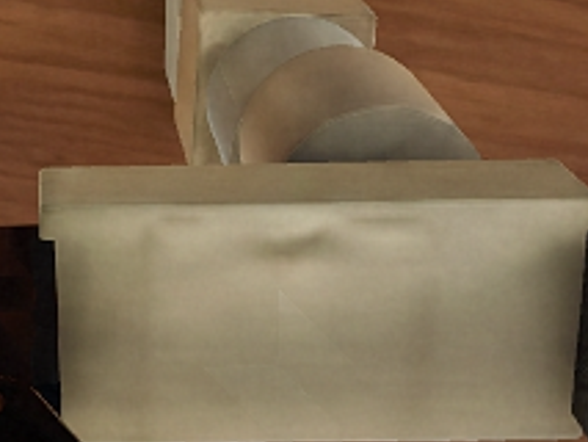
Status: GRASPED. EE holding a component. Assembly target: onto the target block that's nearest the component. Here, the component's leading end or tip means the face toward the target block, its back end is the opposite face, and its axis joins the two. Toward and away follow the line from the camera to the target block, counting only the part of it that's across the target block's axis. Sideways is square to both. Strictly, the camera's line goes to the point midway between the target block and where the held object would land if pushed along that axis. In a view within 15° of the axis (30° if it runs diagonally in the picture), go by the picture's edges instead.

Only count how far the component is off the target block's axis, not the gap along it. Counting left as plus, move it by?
-12.7 mm

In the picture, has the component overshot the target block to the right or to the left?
It has overshot to the left.

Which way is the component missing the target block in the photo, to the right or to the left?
It's missing it to the left.

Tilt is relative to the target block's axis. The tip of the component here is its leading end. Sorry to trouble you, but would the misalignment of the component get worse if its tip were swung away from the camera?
Yes

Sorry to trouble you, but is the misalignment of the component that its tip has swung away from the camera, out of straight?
Yes
